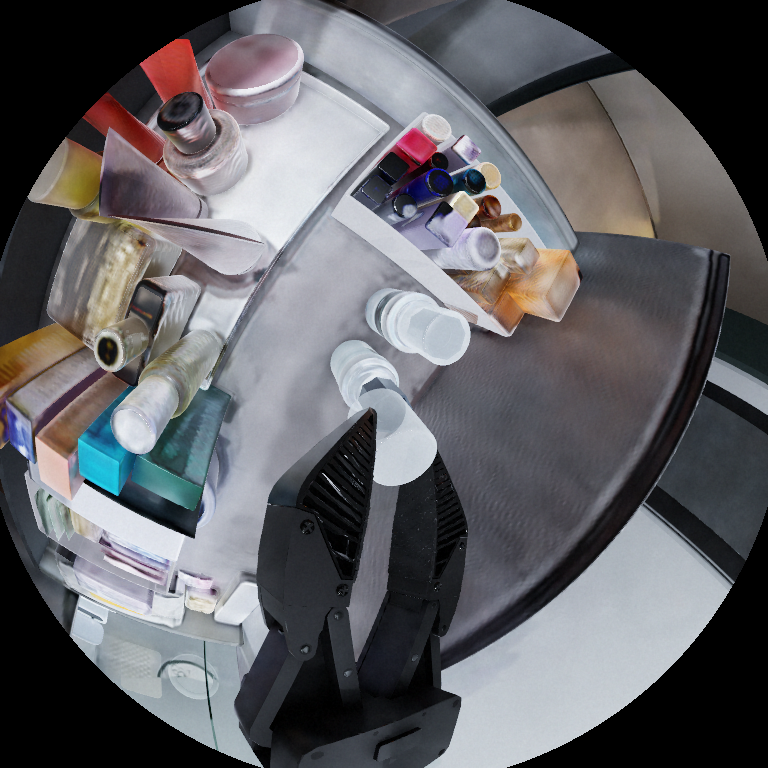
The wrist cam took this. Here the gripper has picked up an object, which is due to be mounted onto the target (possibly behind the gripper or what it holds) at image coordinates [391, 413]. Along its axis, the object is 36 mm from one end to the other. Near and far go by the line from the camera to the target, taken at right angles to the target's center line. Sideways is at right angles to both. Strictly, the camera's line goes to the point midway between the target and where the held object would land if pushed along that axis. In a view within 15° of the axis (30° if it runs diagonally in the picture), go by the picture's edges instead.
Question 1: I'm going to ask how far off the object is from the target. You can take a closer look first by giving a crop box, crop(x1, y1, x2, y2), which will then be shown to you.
crop(310, 350, 450, 490)
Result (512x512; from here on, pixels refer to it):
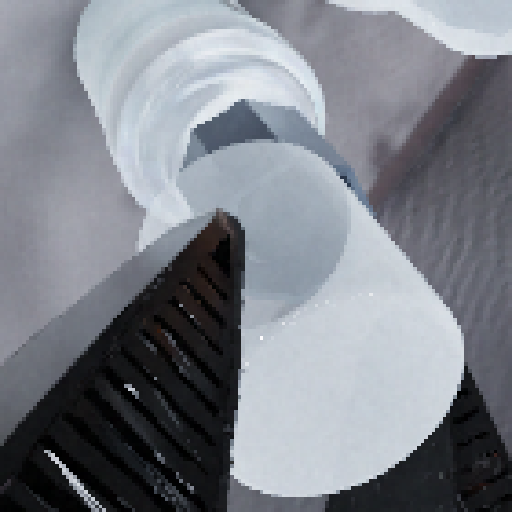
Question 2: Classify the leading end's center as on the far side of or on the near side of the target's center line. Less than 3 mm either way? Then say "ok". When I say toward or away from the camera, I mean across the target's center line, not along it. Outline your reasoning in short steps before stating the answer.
Leading end at [247, 241], target at [296, 233]
Gap along the axis ≈ 9.5 mm
Pushed straight on, it lands at [227, 210]
Its miss has a component of 58.3 px to the near side
Scale that way ≈ 5.43 px/mm
Offset = 58.3 / 5.43 = 10.7 mm
Answer: Near side
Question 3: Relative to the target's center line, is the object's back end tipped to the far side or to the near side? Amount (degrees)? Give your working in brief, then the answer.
Leading end at [247, 241]
30 mm back along its center line: [326, 372]
If it were straight, that would be at [326, 363]
The difference has a component of 7.7 px to the far side
At about 6.14 px/mm, that's 7.7 / 6.14 = 1.3 mm
Its back end leans asin(1.3 / 30) = 2° that way, so its leading end points to the near side
Answer: 2° to the far side
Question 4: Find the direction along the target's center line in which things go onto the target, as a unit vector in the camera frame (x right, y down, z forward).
[-0.33, -0.38, 0.86]
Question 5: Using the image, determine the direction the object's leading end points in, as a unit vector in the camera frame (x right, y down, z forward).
[-0.33, -0.43, 0.84]
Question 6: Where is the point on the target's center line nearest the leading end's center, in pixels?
[319, 264]
